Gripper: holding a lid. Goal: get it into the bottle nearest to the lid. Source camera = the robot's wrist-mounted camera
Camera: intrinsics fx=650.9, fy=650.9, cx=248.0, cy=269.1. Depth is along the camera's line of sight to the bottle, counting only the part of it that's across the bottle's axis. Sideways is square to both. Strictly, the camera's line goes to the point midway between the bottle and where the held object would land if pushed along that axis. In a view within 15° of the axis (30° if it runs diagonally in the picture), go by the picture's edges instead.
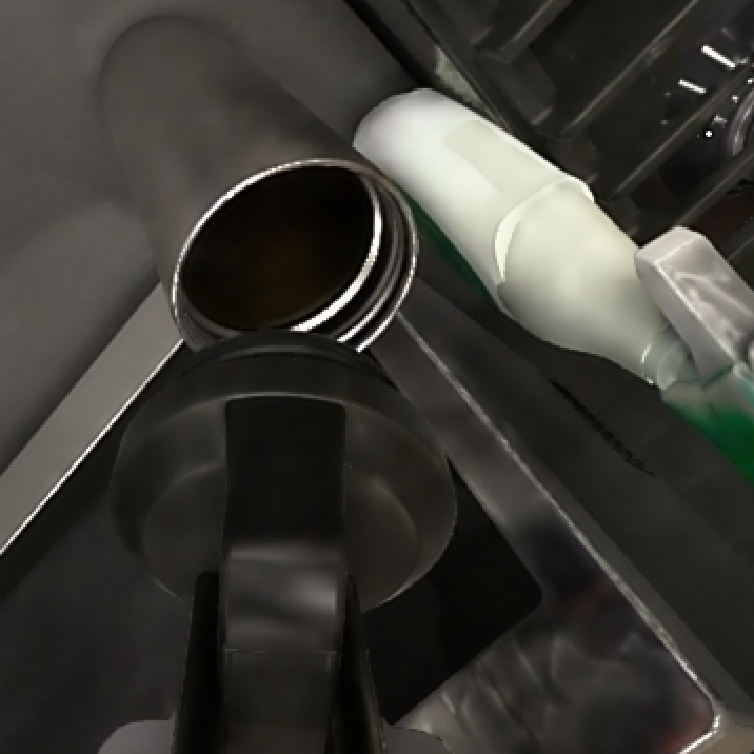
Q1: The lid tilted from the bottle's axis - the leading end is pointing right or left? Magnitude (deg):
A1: Right, 18°
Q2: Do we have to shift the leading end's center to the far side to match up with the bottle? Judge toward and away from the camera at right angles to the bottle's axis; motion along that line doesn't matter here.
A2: No
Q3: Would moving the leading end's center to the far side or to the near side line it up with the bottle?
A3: Near side
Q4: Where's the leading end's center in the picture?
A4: (280, 423)
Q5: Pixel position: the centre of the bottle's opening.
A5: (300, 281)
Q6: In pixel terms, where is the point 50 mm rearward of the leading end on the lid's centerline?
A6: (277, 614)
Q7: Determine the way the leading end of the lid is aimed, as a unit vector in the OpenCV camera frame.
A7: [0.05, -0.52, 0.85]
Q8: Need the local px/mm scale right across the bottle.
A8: 3.5
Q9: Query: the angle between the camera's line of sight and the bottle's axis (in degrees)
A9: 38°
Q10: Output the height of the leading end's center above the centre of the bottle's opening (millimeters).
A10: 31.0 mm
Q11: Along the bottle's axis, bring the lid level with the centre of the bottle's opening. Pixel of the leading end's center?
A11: (246, 350)
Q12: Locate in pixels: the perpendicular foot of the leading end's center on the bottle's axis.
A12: (344, 347)
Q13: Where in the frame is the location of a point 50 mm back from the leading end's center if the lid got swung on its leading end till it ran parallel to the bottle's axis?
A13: (363, 603)
